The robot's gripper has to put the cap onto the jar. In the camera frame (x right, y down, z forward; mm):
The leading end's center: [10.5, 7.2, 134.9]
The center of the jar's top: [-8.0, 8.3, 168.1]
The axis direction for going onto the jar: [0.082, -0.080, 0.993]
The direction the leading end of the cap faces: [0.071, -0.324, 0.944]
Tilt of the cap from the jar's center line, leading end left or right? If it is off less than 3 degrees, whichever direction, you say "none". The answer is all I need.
none

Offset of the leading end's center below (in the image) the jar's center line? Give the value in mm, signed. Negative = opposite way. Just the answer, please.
-3.8

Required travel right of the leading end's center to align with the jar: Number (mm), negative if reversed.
-21.1

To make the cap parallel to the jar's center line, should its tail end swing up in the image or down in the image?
up
